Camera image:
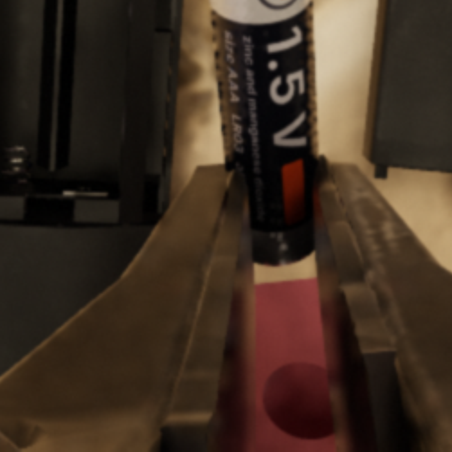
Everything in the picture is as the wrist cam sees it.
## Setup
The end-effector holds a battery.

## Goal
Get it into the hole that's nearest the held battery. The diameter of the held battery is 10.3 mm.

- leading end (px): (276,236)
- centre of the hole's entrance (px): (306,400)
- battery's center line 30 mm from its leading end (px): (262,18)
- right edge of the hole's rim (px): (349,412)
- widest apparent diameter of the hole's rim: 89 px
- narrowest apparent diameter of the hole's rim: 75 px
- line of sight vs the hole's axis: 34 deg
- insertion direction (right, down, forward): [-0.14, 0.73, 0.67]
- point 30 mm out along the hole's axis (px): (352,247)
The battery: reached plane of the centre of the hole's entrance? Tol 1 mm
no
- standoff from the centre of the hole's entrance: 24 mm
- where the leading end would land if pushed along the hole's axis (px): (247,357)
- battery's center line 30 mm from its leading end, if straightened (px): (323,43)
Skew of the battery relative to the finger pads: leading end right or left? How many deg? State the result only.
0 deg
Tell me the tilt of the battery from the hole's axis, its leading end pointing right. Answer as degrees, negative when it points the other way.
+13
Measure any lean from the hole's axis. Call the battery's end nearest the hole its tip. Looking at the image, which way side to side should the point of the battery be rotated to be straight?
Left
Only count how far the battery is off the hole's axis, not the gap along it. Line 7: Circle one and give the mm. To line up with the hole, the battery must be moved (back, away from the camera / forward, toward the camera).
Forward, toward the camera, 4 mm
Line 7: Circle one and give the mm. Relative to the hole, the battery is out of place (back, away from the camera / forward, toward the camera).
Back, away from the camera, 4 mm
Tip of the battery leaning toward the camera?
Yes
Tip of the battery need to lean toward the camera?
No
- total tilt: 14 deg
